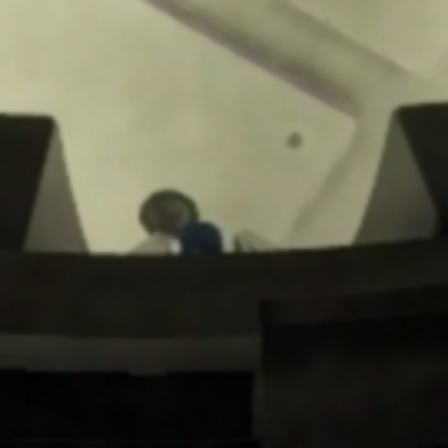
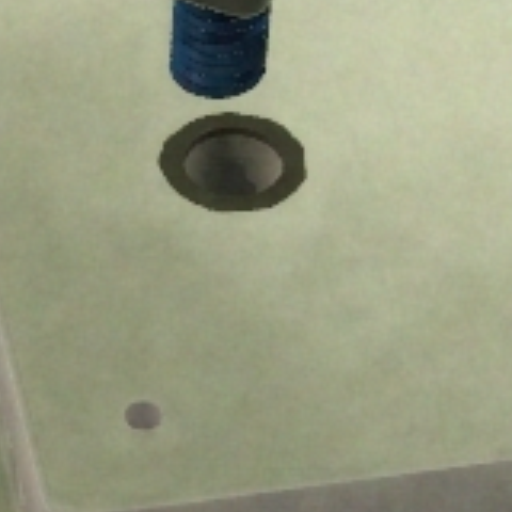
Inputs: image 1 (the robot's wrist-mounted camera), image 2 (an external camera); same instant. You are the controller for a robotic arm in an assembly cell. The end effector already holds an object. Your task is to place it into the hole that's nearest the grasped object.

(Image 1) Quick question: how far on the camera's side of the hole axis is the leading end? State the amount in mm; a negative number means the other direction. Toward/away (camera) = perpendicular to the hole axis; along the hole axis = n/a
3.5

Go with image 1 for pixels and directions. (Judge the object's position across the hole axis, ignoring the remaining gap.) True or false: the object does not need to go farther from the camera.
False
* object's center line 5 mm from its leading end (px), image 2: (220, 27)
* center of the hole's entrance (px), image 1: (169, 216)
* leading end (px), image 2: (217, 69)
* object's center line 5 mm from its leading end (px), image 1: (201, 249)
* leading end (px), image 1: (200, 238)
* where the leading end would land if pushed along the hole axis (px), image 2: (212, 216)
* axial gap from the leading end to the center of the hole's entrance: 17.7 mm

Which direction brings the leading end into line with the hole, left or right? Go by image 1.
left

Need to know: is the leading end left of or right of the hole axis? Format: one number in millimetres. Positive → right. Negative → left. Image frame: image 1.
6.2

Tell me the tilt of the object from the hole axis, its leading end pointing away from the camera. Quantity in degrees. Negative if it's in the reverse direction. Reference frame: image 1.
1
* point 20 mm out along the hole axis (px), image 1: (170, 260)
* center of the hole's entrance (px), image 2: (233, 161)
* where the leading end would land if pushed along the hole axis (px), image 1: (197, 200)
